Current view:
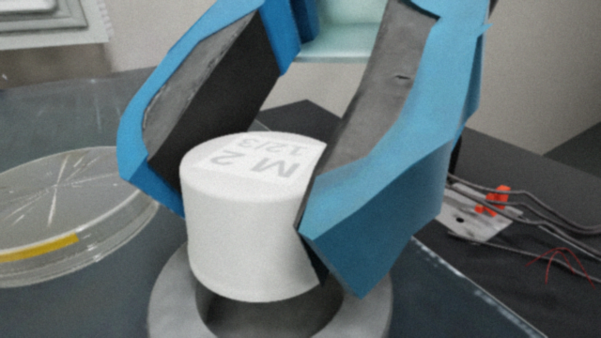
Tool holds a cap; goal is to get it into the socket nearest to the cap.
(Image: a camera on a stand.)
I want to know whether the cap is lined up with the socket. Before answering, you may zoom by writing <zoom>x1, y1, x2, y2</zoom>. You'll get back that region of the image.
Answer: <zoom>110, 38, 410, 338</zoom>
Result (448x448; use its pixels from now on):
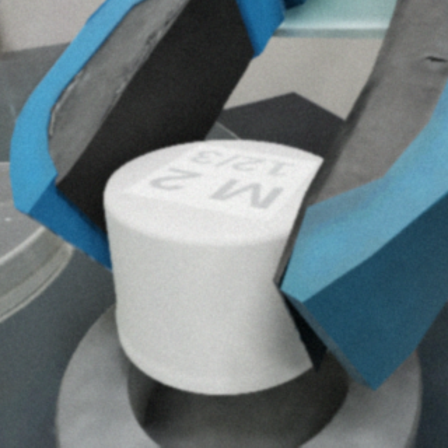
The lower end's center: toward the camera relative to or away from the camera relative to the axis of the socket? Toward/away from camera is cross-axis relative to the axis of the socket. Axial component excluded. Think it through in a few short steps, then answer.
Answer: Lower end at [232, 306], socket at [241, 354]
Gap along the axis ≈ 10.1 mm
Pushed straight in, it lands at [237, 342]
Its miss has a component of 12.2 px away from the camera
Scale that way ≈ 3.93 px/mm
Offset = 12.2 / 3.93 = 3.1 mm
So: away
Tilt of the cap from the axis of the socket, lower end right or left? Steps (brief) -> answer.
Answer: Lower end at [232, 306]
20 mm back along its center line: [229, 213]
If it were straight, that would be at [220, 219]
The difference has a component of 10.6 px right
At about 5.9 px/mm, that's 10.6 / 5.9 = 1.8 mm
Its rear end leans asin(1.8 / 20) = 5° that way, so its lower end points left
So: left
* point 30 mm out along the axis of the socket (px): [224, 229]
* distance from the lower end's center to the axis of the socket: 3.2 mm
